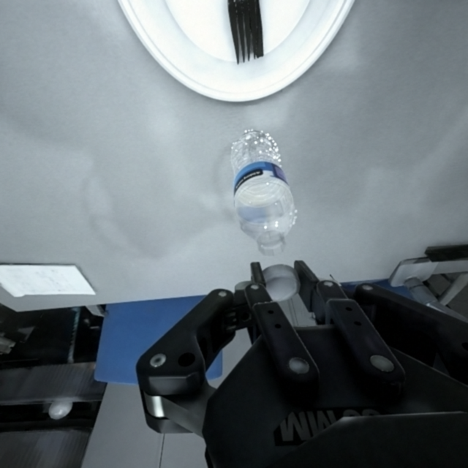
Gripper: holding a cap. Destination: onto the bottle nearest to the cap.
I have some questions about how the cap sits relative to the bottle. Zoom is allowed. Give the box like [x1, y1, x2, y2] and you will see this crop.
[230, 210, 330, 310]
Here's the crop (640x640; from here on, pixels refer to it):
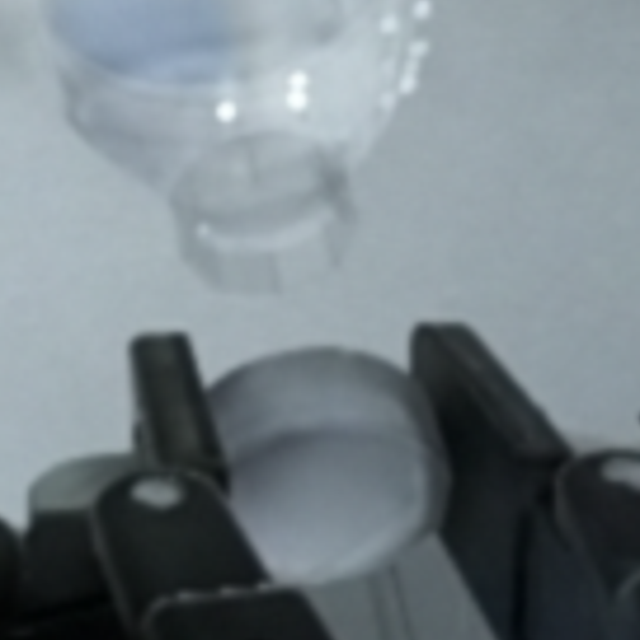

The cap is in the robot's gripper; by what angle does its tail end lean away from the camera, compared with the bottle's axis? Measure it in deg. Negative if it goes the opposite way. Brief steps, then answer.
Leading end at [304, 427]
10 mm back along its center line: [319, 496]
If it were straight, that would be at [319, 502]
The difference has a component of 4.9 px nearer to the camera
At about 4.48 px/mm, that's 4.9 / 4.48 = 1.1 mm
Its tail end leans asin(1.1 / 10) = 6° that way, so its leading end points further from the camera
Answer: -6

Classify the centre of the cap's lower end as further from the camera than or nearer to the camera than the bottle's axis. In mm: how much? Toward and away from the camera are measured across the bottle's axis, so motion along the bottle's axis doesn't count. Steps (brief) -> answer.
Leading end at [304, 427], bottle at [268, 242]
Gap along the axis ≈ 31.3 mm
Pushed straight on, it lands at [264, 231]
Its miss has a component of 12.4 px nearer to the camera
Scale that way ≈ 4.75 px/mm
Offset = 12.4 / 4.75 = 2.6 mm
Answer: nearer, 2.6 mm

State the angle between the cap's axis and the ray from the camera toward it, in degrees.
51°
